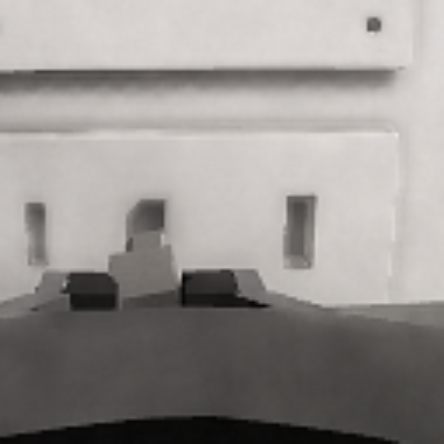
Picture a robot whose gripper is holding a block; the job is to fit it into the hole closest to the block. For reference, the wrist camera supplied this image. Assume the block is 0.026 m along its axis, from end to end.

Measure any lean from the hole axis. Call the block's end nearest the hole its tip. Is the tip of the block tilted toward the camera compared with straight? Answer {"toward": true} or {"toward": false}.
{"toward": true}
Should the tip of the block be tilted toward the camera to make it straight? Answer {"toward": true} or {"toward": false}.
{"toward": false}
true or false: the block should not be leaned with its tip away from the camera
false
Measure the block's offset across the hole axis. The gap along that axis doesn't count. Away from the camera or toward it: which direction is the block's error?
Toward the camera.
